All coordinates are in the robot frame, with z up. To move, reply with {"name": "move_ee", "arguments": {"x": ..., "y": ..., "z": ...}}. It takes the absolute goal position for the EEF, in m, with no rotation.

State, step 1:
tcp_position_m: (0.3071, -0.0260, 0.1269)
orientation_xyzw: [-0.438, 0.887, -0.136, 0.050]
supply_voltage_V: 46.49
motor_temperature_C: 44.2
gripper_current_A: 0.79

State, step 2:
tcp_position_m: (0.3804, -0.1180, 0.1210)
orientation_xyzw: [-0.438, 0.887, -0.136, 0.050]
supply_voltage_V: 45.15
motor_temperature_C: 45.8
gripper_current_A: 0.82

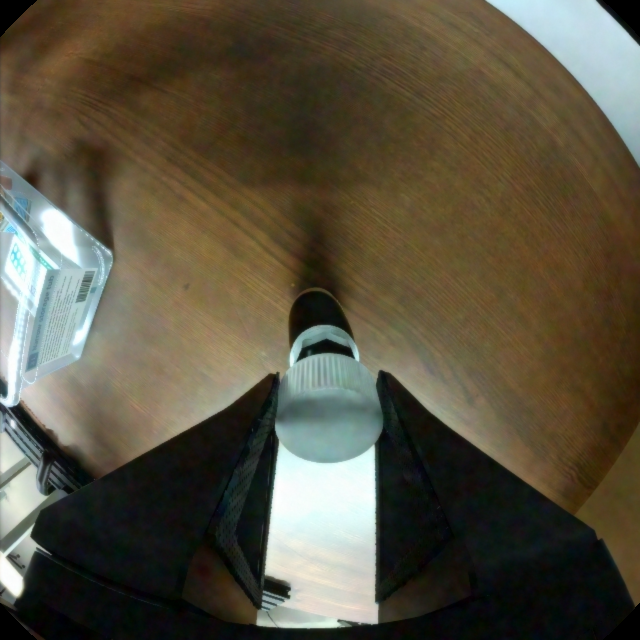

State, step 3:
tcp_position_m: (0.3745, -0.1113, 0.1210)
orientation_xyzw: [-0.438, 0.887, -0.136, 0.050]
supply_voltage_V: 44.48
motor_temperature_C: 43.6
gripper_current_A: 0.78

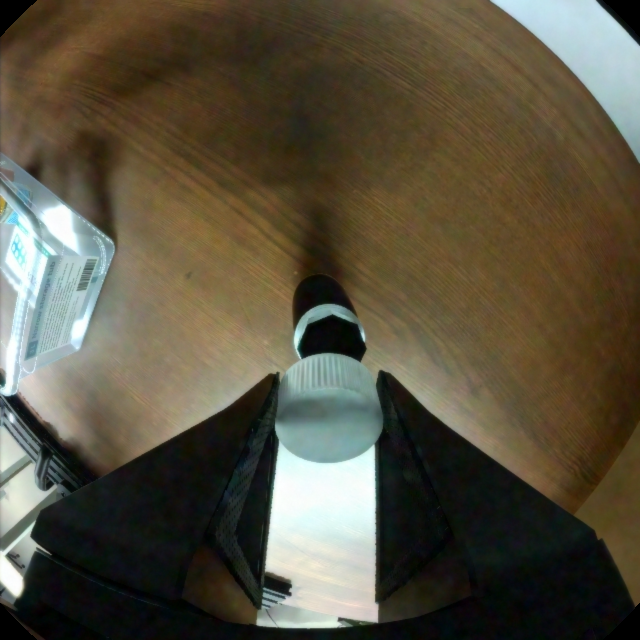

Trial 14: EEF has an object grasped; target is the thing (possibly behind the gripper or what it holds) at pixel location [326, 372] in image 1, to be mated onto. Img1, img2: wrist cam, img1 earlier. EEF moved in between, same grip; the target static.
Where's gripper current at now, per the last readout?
0.78 A
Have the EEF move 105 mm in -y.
{"name": "move_ee", "arguments": {"x": 0.3745, "y": -0.2163, "z": 0.1210}}
